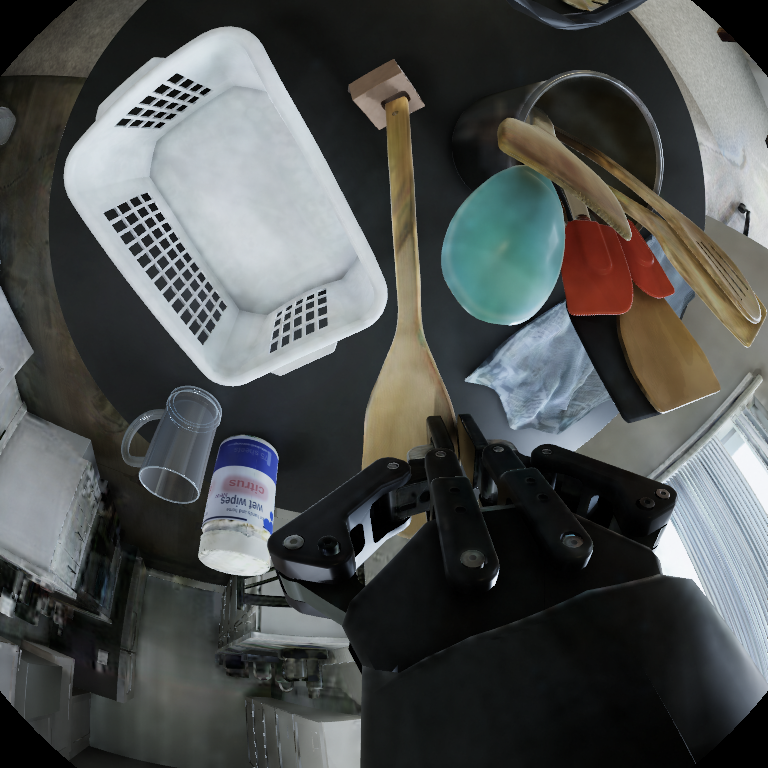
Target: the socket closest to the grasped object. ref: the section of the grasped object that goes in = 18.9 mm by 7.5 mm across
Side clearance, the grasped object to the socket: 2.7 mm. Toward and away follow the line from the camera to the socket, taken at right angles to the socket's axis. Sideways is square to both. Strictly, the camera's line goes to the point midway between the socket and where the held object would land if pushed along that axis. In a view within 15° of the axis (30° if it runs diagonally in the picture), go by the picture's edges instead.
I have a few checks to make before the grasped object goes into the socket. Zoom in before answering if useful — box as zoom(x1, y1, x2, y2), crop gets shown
zoom(360, 60, 460, 160)
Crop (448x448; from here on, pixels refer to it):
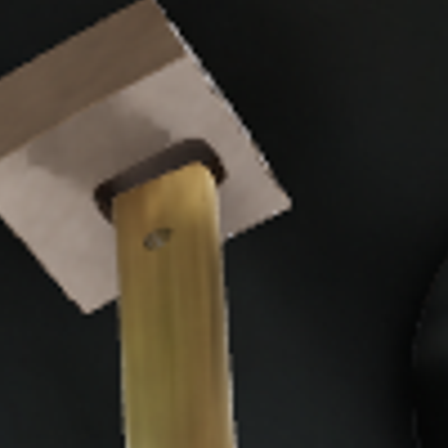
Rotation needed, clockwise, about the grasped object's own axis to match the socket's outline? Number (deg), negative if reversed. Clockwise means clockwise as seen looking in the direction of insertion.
1
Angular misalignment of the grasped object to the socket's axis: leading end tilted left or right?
right
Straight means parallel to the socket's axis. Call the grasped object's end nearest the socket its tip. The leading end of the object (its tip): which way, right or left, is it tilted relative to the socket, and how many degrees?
Right, 11°
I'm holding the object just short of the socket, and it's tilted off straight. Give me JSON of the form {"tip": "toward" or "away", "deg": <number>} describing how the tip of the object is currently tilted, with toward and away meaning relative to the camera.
{"tip": "toward", "deg": 8}
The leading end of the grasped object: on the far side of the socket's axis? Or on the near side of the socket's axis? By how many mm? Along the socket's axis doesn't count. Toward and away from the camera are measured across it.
0.4 mm to the near side
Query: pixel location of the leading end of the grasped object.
[163, 186]
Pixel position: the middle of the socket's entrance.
[159, 185]
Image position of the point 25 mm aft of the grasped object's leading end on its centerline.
[168, 267]
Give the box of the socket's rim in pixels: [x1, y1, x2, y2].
[93, 137, 225, 231]
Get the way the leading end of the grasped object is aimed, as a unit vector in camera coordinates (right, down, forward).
[-0.01, -1.00, 0.09]
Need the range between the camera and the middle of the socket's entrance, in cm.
30.4 cm
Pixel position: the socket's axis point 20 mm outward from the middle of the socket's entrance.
[180, 231]
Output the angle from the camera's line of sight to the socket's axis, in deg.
28
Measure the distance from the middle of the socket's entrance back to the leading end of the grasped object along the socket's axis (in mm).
1.8
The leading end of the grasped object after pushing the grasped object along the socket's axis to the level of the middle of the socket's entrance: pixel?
[161, 182]
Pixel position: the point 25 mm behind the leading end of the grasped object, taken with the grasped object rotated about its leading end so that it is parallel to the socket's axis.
[190, 245]
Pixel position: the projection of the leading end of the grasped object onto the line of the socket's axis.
[161, 189]
